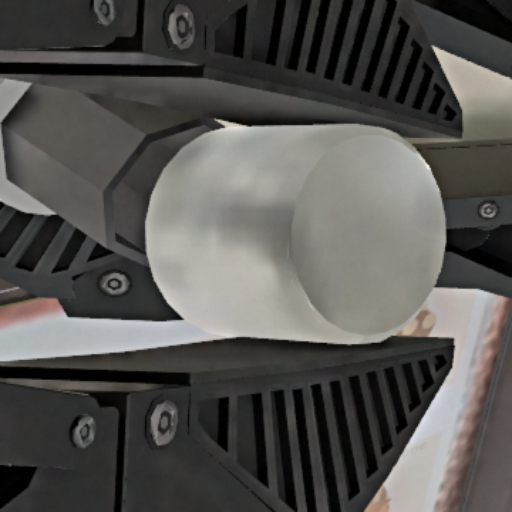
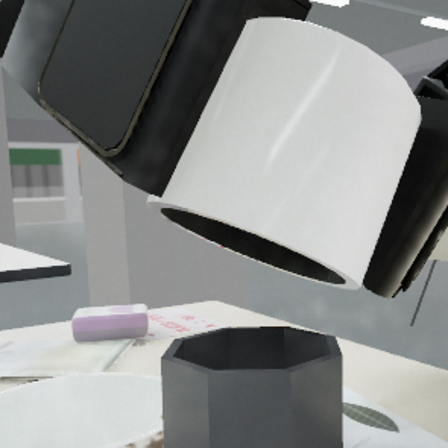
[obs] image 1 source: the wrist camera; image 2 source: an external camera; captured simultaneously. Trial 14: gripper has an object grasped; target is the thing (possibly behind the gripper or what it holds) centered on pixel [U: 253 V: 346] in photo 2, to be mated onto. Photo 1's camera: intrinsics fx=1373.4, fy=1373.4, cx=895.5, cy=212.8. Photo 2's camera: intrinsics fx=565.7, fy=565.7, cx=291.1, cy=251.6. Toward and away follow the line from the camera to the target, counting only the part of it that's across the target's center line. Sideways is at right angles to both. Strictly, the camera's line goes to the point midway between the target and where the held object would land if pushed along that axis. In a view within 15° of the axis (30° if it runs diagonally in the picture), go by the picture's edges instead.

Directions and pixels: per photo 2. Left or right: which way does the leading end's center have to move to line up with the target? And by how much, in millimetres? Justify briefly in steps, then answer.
Leading end at (253, 248), target at (253, 346)
Gap along the axis ≈ 13.4 mm
Pushed straight on, it lands at (255, 346)
Its miss has a component of 1.8 px right
Scale that way ≈ 7.33 px/mm
Offset = 1.8 / 7.33 = 0.2 mm
Final answer: left, 0.2 mm

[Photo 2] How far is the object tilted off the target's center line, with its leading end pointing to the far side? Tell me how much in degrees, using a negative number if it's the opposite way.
-12

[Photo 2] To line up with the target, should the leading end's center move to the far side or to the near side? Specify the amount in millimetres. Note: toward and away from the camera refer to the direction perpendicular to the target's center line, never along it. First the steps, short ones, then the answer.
Photo 2: leading end at (253, 248), target at (253, 346)
Photo 1: leading end at (241, 231), target at (179, 193)
Let g be the gap along the axis, d the offset away from photo 2's camera, and s the offset to the right in photo 2
s ≈ 0.3 mm
In photo 2 it looks 13.0 mm out along the axis: 0.97 g + 0.26 d = 13.0
In photo 1 it looks 9.6 mm out along the axis: 0.73 g - 0.68 d - 0.08 s = 9.6
Solving: g = 13.4 mm, d = 0.2 mm
Final answer: near side, 0.2 mm

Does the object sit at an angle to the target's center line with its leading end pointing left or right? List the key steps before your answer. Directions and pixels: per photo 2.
Leading end at (253, 248)
20 mm back along its center line: (305, 115)
If it were straight, that would be at (250, 96)
The difference has a component of 56.5 px right
At about 7.39 px/mm, that's 56.5 / 7.39 = 7.6 mm
Its rear end leans asin(7.6 / 20) = 22° that way, so its leading end points left
Final answer: left
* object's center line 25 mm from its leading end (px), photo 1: (370, 234)
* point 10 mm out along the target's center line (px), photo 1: (225, 223)
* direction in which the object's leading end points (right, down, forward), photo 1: [-0.90, -0.01, 0.43]
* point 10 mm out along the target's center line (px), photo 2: (252, 273)
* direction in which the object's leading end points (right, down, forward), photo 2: [-0.36, 0.92, -0.13]
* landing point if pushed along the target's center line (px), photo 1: (180, 191)
